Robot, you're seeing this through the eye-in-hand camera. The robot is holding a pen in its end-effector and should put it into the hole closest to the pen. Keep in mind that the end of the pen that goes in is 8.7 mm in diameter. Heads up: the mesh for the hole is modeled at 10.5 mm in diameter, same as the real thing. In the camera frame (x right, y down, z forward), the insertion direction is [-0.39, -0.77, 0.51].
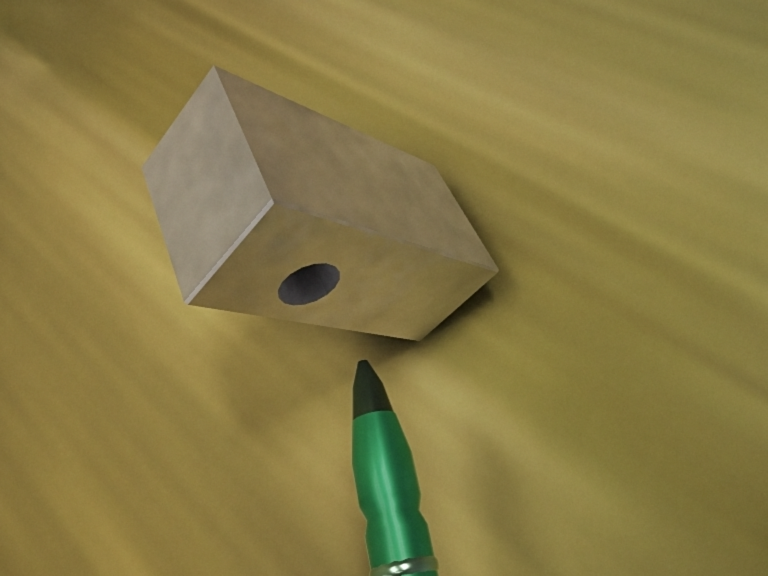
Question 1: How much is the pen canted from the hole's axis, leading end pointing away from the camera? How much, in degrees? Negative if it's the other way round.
-4

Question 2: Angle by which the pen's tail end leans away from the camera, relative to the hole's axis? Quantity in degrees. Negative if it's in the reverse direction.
4

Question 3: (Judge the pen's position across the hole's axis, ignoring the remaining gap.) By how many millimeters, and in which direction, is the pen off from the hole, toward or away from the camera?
2 mm away from the camera

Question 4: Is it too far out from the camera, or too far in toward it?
Too far out from the camera, 2 mm.

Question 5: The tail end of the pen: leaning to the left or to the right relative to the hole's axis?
Left

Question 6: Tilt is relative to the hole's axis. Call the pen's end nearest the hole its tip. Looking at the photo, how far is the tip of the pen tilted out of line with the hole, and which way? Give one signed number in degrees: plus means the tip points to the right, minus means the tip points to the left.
12°

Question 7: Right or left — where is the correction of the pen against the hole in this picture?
Left

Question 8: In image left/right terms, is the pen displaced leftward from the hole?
No

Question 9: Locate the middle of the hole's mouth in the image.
(309, 284)

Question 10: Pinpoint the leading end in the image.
(362, 361)

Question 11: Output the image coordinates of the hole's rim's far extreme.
(316, 300)

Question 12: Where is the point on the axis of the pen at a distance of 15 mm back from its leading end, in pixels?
(381, 459)

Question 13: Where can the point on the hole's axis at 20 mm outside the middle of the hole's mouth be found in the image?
(355, 390)

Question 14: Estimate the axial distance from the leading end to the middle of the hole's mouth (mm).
15 mm

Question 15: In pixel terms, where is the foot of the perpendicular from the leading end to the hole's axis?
(343, 364)

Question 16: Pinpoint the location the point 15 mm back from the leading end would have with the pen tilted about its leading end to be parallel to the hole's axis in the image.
(402, 449)

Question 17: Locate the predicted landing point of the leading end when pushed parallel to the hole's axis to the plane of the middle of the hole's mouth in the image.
(327, 284)

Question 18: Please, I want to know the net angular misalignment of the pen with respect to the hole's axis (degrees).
13°
